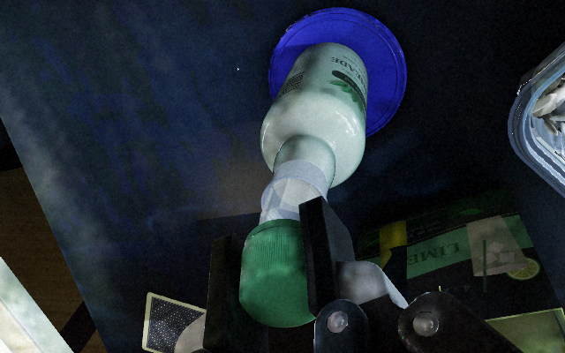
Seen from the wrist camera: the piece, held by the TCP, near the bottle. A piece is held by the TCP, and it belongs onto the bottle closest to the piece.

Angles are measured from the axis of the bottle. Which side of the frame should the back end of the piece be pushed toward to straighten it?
Left

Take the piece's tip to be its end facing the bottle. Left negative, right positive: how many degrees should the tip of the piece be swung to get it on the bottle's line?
10°

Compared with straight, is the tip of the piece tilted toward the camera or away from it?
The tip is tilted 2° toward the camera.

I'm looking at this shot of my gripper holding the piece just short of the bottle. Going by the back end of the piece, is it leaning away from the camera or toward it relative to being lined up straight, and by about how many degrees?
Away from the camera, 2°
